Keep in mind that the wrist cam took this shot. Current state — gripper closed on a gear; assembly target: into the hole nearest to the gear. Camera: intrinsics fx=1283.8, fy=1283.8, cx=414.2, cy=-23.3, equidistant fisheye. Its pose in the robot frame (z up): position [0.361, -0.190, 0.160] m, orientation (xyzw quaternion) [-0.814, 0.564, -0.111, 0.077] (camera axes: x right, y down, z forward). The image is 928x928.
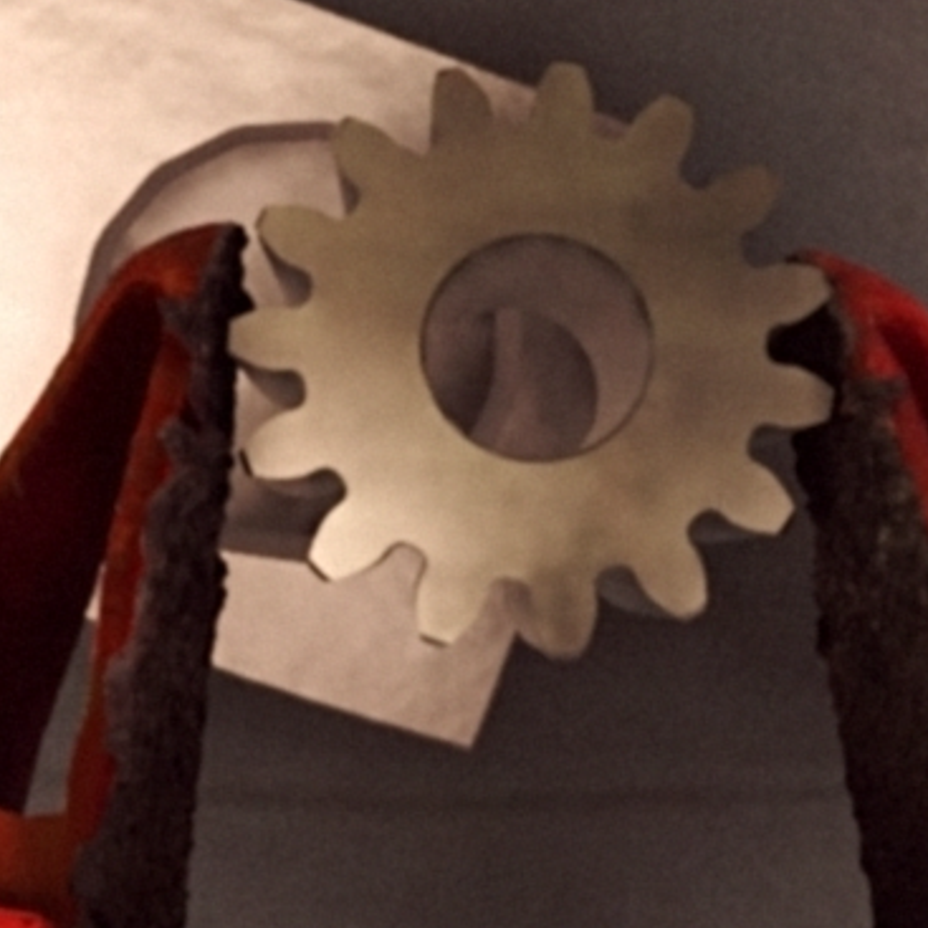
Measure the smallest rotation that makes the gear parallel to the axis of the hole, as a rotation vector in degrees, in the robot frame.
[9, -9, 0]

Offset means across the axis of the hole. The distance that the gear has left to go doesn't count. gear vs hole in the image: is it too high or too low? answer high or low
low

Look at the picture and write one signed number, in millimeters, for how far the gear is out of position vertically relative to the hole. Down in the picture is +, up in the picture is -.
+4.2 mm

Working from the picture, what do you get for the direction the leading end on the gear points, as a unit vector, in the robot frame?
[-0.16, -0.15, -0.98]

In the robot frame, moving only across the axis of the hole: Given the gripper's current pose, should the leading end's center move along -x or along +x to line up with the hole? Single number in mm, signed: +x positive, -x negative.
-2.2

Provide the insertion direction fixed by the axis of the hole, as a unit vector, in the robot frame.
[0.00, 0.00, -1.00]

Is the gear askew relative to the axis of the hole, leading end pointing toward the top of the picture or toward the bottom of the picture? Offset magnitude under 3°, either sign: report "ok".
Down

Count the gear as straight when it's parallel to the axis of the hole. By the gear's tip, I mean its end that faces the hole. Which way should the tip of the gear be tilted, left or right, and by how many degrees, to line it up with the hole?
Left, 5 degrees

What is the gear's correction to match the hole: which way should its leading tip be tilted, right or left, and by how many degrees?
Left, 5 degrees
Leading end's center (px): [509, 395]
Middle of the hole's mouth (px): [297, 342]
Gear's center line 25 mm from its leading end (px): [537, 347]
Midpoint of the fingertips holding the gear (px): [514, 314]
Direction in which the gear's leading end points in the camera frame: [-0.01, 0.44, 0.90]
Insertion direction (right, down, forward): [-0.09, 0.25, 0.96]

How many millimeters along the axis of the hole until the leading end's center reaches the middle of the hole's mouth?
Hard to tell from nearly end-on: probably 11 to 24 mm. A look from the side would settle it.
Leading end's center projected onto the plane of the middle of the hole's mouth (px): [485, 385]
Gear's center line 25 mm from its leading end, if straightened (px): [571, 419]
